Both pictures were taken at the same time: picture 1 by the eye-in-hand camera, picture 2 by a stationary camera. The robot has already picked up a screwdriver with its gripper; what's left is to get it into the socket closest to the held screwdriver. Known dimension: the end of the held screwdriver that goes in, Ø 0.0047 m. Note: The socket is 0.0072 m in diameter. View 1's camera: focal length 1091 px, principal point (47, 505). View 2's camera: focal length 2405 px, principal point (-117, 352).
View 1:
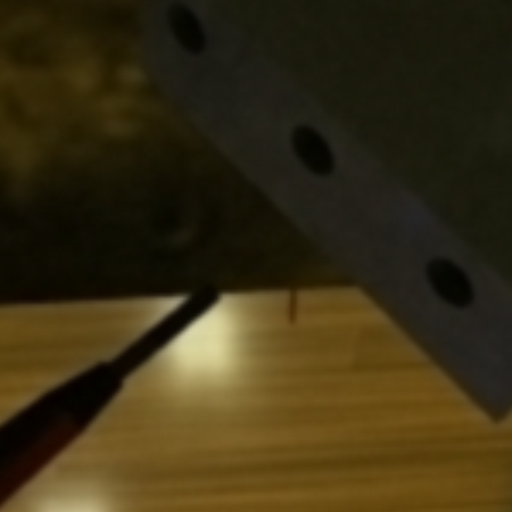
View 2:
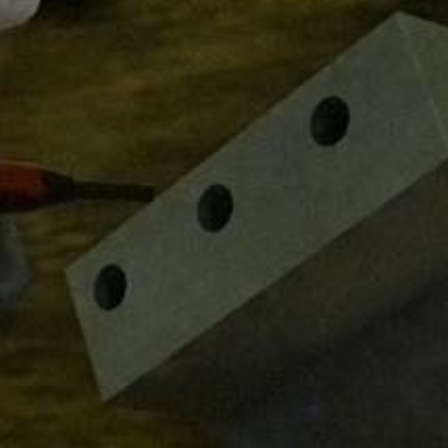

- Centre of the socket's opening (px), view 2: (214, 208)
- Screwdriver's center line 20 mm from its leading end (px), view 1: (90, 393)
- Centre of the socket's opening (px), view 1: (312, 150)

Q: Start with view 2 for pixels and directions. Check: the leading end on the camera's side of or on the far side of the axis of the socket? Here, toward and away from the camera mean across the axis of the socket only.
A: Camera's side

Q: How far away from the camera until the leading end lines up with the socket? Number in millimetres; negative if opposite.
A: +7
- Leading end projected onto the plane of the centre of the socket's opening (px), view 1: (332, 197)
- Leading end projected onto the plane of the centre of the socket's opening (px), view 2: (247, 216)
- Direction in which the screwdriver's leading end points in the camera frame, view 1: [0.77, -0.64, 0.03]
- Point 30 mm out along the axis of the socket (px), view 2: (66, 175)
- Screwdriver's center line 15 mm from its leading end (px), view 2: (73, 188)
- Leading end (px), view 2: (148, 194)
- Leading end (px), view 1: (213, 291)

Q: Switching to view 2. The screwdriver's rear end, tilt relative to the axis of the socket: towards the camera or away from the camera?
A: Towards
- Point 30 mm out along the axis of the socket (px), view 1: (130, 291)
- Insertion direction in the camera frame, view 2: [0.78, 0.12, 0.62]
